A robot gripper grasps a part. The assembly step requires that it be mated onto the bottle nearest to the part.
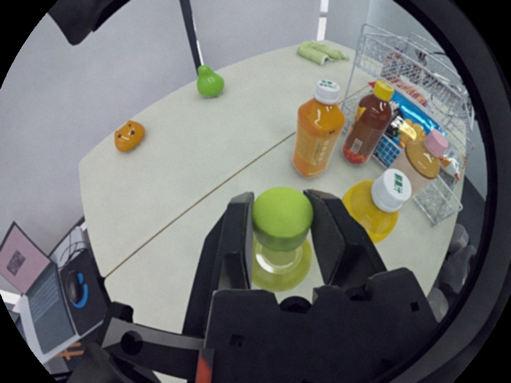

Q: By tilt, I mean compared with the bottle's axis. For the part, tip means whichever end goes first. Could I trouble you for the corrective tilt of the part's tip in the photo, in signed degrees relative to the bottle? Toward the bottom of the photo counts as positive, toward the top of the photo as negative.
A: -11°

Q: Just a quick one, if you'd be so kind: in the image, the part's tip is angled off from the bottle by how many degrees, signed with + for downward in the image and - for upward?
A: +11°

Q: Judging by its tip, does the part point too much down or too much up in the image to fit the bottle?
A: down

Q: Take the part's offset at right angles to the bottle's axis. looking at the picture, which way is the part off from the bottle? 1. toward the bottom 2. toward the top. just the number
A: 2

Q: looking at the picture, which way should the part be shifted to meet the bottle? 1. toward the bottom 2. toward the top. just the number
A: 1

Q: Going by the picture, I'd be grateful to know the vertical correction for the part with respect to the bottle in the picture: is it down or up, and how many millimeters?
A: Down, 6.9 mm
